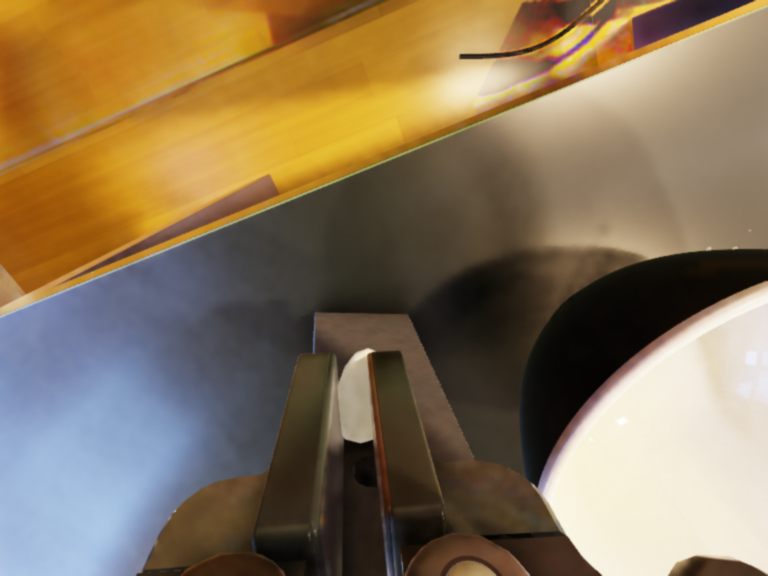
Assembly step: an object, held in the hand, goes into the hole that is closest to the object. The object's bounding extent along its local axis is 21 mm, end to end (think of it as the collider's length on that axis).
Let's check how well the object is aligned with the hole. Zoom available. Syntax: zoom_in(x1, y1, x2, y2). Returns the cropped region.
zoom_in(270, 280, 530, 540)
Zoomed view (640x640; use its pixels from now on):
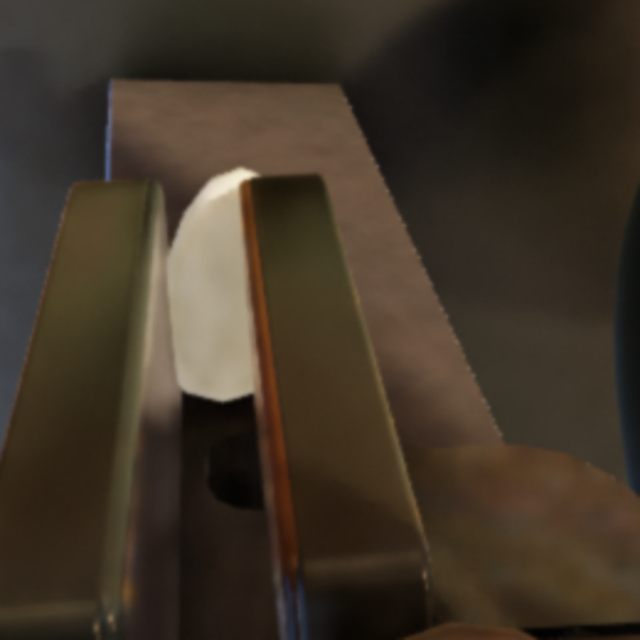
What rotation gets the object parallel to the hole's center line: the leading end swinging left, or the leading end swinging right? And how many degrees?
1° left
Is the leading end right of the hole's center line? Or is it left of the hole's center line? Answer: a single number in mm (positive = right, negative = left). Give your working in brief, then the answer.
Leading end at (222, 399), hole at (307, 466)
Gap along the axis ≈ 2.9 mm
Pushed straight in, it lands at (220, 425)
Its miss has a component of 92.3 px left
Scale that way ≈ 12.13 px/mm
Offset = 92.3 / 12.13 = 7.6 mm
=> -7.6
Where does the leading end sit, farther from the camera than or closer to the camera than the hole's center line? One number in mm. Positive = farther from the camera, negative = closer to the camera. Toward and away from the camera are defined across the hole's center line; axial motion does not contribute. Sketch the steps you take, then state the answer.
Leading end at (222, 399), hole at (307, 466)
Gap along the axis ≈ 2.9 mm
Pushed straight in, it lands at (220, 425)
Its miss has a component of 27.9 px farther from the camera
Scale that way ≈ 9.78 px/mm
Offset = 27.9 / 9.78 = 2.9 mm
=> +2.9
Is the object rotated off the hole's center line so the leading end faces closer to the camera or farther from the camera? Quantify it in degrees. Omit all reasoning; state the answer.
7° closer
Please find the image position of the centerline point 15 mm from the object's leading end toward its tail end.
(236, 236)
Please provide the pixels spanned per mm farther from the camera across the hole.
10.2
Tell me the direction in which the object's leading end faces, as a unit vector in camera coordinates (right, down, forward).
[-0.09, 0.96, 0.27]
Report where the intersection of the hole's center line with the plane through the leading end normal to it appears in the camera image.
(311, 440)
